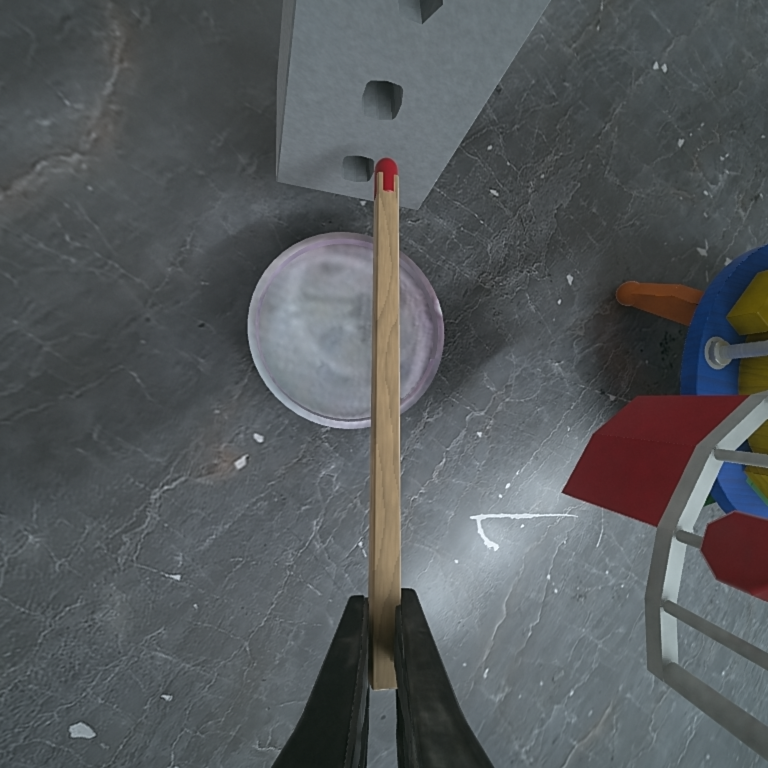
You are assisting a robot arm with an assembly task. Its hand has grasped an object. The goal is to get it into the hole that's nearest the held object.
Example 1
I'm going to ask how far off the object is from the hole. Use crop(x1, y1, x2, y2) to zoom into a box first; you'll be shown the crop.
crop(260, 30, 500, 270)
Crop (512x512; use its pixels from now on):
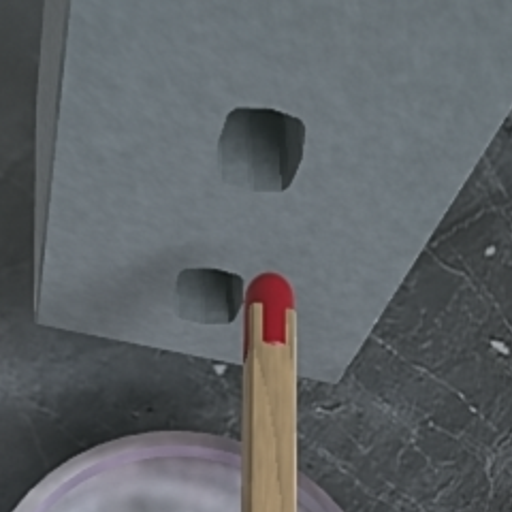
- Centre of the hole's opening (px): (260, 151)
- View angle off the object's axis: 44.5 deg
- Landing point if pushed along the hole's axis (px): (262, 179)
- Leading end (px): (269, 280)

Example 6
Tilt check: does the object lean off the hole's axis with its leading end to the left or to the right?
Right

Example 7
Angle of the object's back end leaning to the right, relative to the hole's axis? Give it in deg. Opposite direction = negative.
-3.5

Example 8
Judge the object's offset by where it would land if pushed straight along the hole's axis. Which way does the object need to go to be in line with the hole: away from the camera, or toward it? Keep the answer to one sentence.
It needs to go toward the camera.

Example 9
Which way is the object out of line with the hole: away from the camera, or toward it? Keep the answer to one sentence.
It is out of line away from the camera.
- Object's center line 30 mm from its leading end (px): (268, 462)

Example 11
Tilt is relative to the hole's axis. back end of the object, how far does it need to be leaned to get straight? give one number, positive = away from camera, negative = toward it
+1.7°
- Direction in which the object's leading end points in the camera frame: [0.01, -0.97, 0.26]
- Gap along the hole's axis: 18.1 mm
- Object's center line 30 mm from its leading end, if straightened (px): (282, 465)
